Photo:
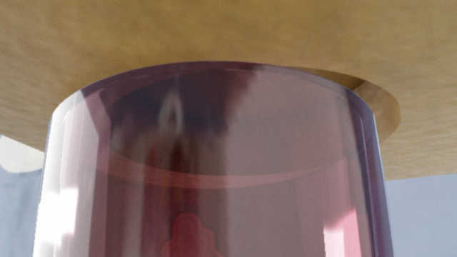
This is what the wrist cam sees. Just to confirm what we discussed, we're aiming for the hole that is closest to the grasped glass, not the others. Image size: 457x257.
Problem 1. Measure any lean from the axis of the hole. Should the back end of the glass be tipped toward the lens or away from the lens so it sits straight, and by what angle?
Away from the lens, 3°
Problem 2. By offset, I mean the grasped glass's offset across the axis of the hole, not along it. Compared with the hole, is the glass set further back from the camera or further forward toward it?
Further forward
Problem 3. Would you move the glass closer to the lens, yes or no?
No
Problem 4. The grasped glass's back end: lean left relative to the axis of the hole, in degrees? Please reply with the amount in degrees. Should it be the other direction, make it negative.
0
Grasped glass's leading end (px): [214, 145]
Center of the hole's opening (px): [248, 137]
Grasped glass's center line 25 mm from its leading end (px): [215, 249]
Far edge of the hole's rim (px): [246, 175]
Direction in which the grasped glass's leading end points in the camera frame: [-0.02, -0.91, 0.41]
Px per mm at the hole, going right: 3.7
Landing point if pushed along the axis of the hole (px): [213, 125]
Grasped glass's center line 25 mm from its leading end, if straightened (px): [216, 249]
